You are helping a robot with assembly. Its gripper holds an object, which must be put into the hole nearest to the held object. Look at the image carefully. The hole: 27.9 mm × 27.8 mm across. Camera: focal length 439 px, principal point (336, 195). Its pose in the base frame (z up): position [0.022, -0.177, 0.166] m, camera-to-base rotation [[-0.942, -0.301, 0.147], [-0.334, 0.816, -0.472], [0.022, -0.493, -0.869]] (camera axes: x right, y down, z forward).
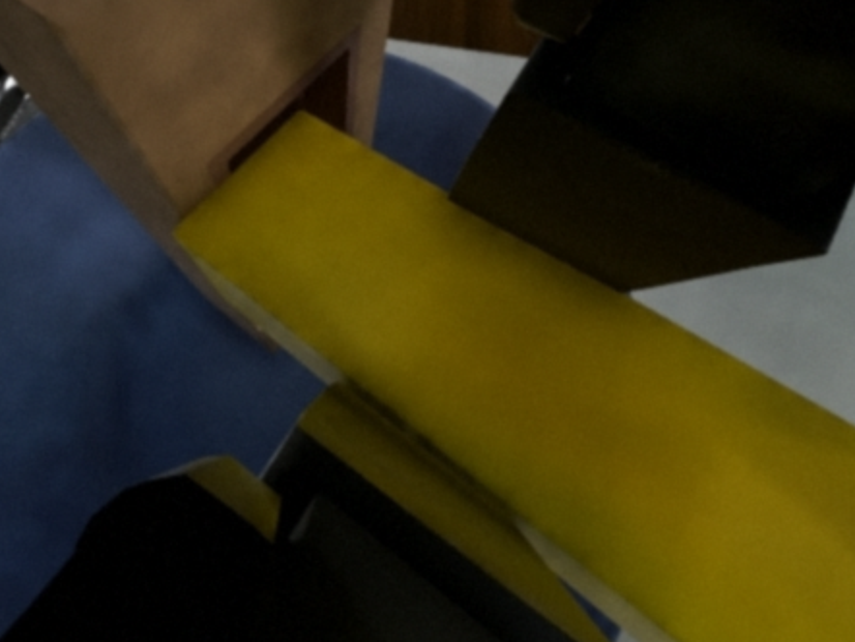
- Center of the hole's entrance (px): (299, 153)
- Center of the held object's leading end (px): (257, 209)
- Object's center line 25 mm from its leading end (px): (384, 299)
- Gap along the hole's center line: 1 mm
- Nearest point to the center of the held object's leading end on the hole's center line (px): (305, 157)
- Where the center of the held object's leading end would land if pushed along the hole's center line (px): (251, 204)
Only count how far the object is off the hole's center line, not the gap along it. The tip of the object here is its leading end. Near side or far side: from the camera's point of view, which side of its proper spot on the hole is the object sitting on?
Near side
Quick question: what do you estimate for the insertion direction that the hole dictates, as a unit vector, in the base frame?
[0.95, -0.31, 0.00]
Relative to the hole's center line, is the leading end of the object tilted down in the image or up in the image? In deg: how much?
1° down
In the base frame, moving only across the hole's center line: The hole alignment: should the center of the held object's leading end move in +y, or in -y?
-y
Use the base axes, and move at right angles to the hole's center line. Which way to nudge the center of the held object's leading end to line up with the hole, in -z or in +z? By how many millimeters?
1 mm +z
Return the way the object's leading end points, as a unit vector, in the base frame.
[0.95, -0.31, -0.07]
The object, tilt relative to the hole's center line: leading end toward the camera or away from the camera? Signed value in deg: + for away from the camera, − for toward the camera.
4
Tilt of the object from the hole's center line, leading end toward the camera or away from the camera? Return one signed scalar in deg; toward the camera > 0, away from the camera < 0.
-4
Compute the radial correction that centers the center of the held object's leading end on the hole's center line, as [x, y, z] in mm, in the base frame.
[-3.8, -11.8, 0.9]
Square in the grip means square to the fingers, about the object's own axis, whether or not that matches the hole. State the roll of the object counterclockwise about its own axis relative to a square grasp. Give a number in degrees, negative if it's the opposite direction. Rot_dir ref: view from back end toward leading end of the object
-12
